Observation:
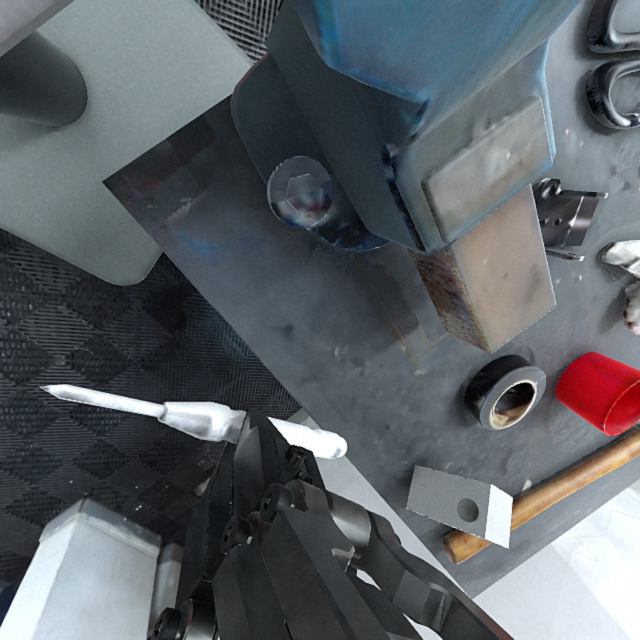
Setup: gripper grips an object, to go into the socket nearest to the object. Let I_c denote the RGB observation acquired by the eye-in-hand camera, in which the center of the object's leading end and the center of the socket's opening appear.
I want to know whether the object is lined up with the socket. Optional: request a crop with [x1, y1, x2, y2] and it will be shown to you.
[260, 340, 550, 630]
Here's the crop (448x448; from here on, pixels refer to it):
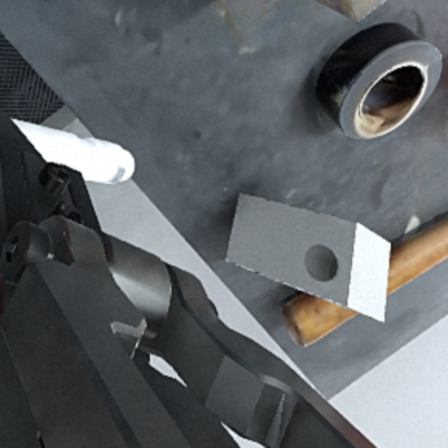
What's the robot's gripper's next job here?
Swing the object's tail end 8° toward the top of the picture and 11° further from the camera, pivoting on its leading end. Move the object 5.1 mm nearer to the camera. Then push it straight in.
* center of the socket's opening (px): (320, 262)
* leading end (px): (124, 165)
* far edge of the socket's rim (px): (305, 255)
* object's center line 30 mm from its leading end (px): (65, 154)
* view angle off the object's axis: 36°
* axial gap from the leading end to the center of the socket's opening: 129.9 mm
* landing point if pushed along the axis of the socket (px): (310, 257)
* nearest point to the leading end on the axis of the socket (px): (134, 170)
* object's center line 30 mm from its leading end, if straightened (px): (59, 133)
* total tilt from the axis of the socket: 14°
